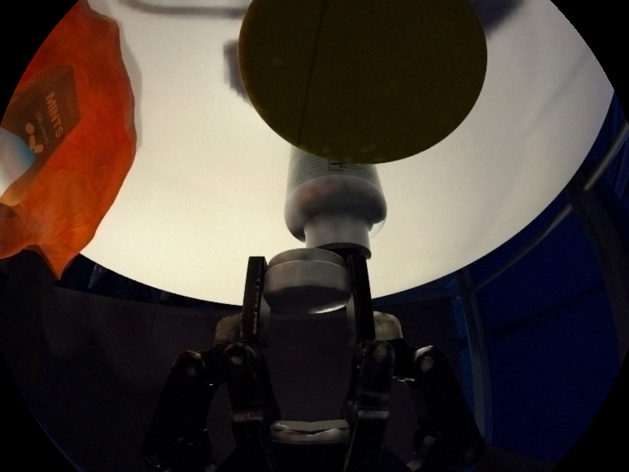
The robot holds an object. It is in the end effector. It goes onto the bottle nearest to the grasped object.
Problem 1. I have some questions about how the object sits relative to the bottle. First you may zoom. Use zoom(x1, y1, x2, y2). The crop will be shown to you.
zoom(170, 170, 400, 400)
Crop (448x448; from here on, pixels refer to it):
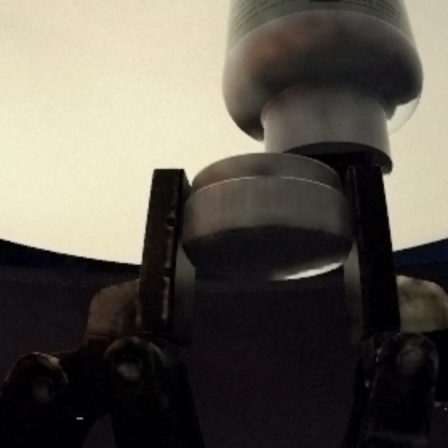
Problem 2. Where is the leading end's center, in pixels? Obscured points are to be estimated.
(266, 191)
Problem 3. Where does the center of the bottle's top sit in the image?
(328, 173)
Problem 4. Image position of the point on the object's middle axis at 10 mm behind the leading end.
(267, 230)
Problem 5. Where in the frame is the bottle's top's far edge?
(325, 198)
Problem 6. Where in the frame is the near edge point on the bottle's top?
(332, 141)
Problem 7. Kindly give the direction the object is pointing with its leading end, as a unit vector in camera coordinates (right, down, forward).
[-0.03, -0.82, 0.57]
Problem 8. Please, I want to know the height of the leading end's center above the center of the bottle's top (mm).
4.8
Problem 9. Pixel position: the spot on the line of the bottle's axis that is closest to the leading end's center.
(329, 191)
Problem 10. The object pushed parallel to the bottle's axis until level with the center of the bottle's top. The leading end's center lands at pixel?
(266, 173)
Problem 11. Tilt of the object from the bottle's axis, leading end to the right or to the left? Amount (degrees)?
1° left
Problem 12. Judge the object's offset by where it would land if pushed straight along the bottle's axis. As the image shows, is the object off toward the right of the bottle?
No
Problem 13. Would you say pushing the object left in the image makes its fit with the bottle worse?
Yes
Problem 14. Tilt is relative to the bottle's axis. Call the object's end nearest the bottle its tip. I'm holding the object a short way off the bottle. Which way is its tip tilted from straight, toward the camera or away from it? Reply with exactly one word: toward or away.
away
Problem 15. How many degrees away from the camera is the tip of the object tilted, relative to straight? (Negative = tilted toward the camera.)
3°
